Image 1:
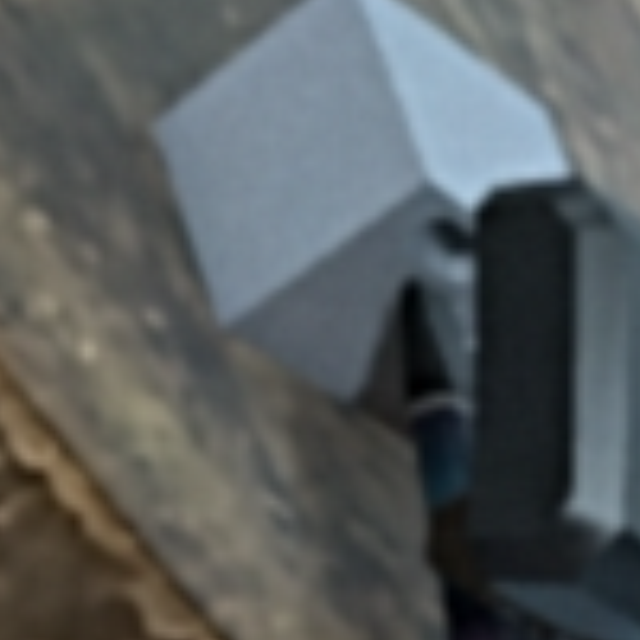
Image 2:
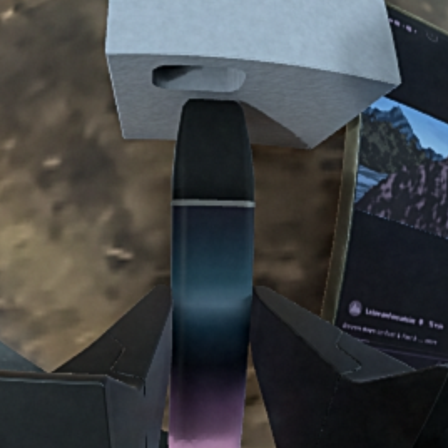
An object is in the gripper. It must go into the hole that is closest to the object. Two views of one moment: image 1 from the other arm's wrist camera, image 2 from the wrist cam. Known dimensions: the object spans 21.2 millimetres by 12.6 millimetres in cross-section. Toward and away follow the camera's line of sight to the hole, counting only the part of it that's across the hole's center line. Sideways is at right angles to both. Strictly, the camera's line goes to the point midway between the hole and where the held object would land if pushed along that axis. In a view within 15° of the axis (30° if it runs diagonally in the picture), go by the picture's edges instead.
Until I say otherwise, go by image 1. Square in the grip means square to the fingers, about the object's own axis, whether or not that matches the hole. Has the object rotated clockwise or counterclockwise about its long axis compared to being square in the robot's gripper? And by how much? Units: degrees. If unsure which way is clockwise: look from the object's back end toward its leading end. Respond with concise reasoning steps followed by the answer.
Across its leading end, its midline runs from (415, 296) to (435, 286)
Square in the fingers, that would run from (415, 296) to (434, 286)
So it's rolled about 1° clockwise
Answer: Clockwise, 1 degree
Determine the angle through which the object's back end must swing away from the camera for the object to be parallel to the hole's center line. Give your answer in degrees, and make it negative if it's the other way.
-4
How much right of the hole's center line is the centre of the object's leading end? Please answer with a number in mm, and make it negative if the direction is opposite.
-7.9
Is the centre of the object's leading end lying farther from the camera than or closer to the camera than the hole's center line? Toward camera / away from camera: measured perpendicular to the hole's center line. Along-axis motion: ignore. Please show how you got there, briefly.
Image 1: leading end at (425, 291), hole at (449, 249)
Image 2: leading end at (212, 101), hole at (198, 78)
Let g be the gap along the axis, d the offset away from image 1's camera, and s the offset to the right in image 1
s ≈ -7.9 mm
In image 1 it looks 5.9 mm out along the axis: 0.84 g + 0.54 d = 5.9
In image 2 it looks 3.6 mm across the axis (right is positive): 0.83 d + 0.56 s = 3.6
Solving: g = 0.8 mm, d = 9.7 mm
Answer: Farther
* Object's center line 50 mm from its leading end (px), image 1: (474, 538)
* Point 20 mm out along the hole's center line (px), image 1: (480, 341)
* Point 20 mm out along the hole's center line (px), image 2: (198, 157)
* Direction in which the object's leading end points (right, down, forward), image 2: [0.00, -0.99, -0.17]
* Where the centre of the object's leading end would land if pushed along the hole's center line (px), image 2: (212, 98)
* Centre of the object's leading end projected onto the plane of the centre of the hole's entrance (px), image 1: (424, 287)
